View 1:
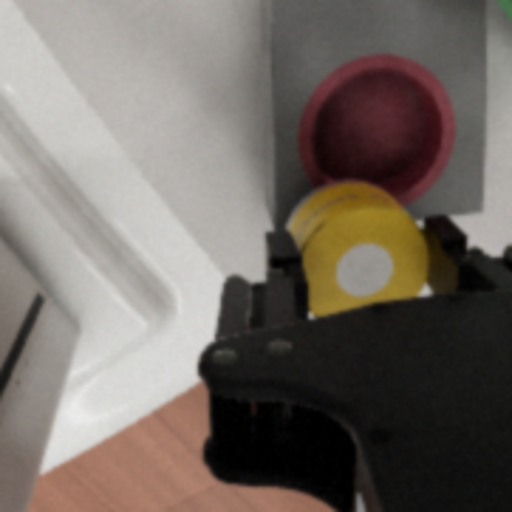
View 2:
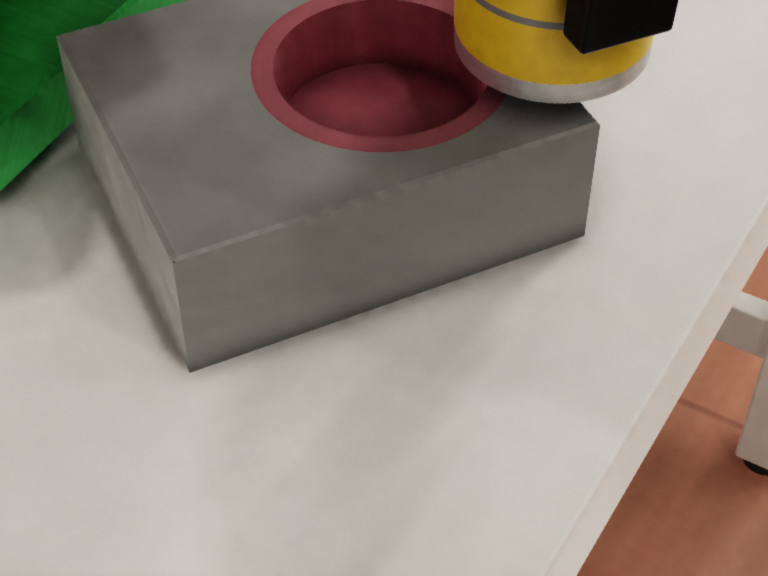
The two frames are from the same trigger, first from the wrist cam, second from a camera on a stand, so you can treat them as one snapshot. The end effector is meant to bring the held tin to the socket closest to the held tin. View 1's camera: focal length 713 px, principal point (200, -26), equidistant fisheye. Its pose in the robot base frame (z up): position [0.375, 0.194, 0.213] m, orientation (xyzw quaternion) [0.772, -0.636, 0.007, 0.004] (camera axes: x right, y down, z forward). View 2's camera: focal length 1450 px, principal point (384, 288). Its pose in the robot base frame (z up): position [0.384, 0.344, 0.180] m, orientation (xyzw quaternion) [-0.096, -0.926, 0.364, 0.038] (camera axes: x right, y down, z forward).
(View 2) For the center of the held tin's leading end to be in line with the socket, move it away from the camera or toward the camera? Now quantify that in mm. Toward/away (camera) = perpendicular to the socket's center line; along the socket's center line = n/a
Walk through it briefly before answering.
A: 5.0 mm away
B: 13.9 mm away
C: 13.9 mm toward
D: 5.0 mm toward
View 2: leading end at (552, 40), socket at (381, 64)
View 1: leading end at (344, 237), socket at (378, 135)
Let g be the gap along the axis, d the offset away from view 2's camera, and s the offset to the right in view 2
s ≈ 32.4 mm
In view 2 it looks 4.5 mm out along the axis: 0.78 g + 0.62 d - 0.05 s = 4.5
In view 1 it looks 12.7 mm out along the axis: 0.34 g + 0.92 d + 0.21 s = 12.7
Solving: g = 3.9 mm, d = 5.0 mm
So: D
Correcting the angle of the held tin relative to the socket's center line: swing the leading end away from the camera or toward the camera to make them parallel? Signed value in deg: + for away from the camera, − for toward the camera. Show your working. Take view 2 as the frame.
If it were straight, the held tin would be seen about 53° from end-on
It's seen about 52° from end-on
Its tail end leans 53 - 52 = 1° toward the camera, so its leading end points away from the camera
So: -1
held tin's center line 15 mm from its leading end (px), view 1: (355, 254)
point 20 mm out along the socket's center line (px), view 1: (397, 151)
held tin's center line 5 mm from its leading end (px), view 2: (554, 19)
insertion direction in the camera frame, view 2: [0.00, 0.68, 0.73]
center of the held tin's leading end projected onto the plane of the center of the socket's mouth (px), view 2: (550, 56)
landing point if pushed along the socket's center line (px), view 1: (342, 232)
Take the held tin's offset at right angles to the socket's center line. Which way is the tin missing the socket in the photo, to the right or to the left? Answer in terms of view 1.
It's missing it to the left.
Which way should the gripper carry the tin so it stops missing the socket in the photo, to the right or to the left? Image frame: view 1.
It should carry it to the right.
